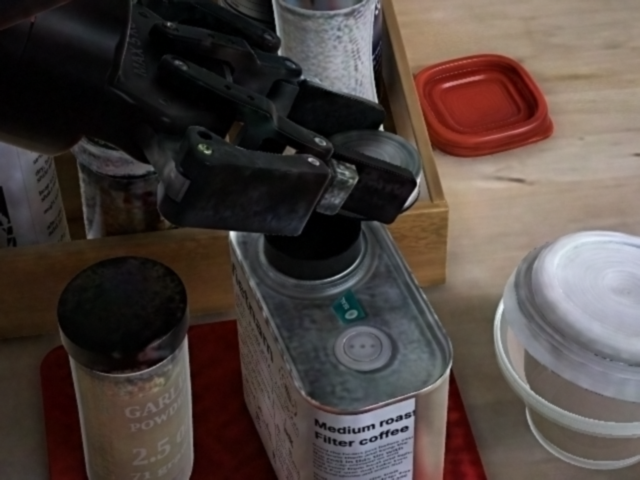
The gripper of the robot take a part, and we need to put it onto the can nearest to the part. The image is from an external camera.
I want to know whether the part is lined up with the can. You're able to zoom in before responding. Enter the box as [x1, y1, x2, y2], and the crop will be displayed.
[190, 80, 510, 400]
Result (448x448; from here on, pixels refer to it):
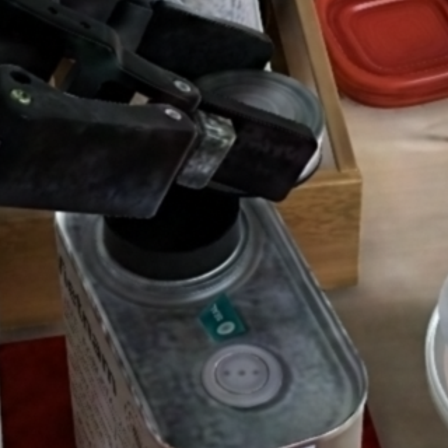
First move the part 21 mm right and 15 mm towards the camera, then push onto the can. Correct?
No. That move goes the wrong way. Swing the part's rear end 2.3 deg left and 6.3 deg towards the camera, pivoting on its lower end. Move the part 21 mm left and 15 mm towards the camera. Then slide it straight on.
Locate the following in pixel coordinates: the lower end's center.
[245, 149]
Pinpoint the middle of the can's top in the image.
[171, 204]
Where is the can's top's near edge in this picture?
[171, 255]
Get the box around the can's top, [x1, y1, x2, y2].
[101, 156, 240, 254]
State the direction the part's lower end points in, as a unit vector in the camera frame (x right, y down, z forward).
[-0.01, 0.77, 0.64]
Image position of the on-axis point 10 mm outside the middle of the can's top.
[170, 179]
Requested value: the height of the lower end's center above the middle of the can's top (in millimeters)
6 mm
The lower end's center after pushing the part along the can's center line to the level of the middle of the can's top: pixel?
[245, 165]
